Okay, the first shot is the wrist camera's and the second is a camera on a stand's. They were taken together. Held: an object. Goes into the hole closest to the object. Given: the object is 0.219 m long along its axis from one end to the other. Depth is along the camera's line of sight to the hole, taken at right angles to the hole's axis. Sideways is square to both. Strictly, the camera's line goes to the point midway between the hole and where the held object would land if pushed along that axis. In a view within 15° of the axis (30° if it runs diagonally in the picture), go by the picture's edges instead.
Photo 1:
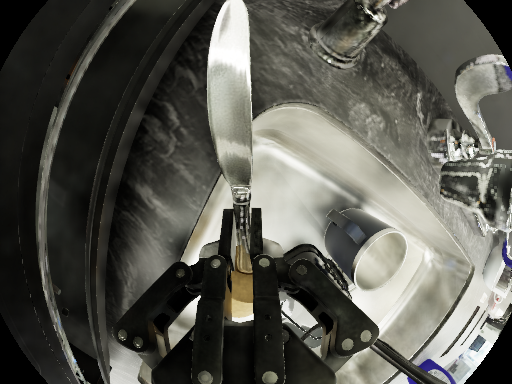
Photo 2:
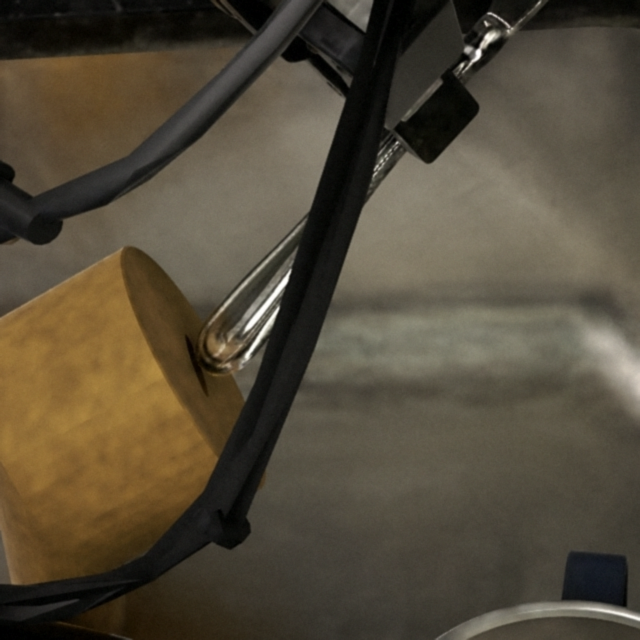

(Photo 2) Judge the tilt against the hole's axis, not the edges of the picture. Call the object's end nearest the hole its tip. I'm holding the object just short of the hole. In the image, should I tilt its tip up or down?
Up

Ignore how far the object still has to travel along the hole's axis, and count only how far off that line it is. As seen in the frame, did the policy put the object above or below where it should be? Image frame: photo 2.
Below

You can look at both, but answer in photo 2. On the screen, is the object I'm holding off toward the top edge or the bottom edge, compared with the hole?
bottom

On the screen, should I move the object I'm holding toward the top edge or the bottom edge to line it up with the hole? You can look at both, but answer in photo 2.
top

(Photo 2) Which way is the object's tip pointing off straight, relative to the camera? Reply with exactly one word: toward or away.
toward

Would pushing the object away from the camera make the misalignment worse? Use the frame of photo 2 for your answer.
No
